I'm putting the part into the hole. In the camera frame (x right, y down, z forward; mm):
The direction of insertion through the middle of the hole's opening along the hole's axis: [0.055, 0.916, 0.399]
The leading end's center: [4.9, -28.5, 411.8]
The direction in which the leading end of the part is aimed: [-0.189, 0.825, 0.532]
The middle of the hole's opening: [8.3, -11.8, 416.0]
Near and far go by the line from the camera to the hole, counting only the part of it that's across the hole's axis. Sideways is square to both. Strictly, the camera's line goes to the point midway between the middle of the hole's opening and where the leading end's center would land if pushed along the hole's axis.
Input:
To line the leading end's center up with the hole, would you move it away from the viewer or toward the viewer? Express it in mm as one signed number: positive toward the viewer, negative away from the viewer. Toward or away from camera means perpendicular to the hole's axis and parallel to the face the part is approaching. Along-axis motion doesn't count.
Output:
2.9
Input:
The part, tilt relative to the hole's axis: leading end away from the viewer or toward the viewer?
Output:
Away
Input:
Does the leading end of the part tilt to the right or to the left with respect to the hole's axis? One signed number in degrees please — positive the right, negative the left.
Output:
-14
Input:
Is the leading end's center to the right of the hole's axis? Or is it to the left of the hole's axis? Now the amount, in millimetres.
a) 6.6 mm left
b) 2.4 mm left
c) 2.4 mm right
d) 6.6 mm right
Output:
b
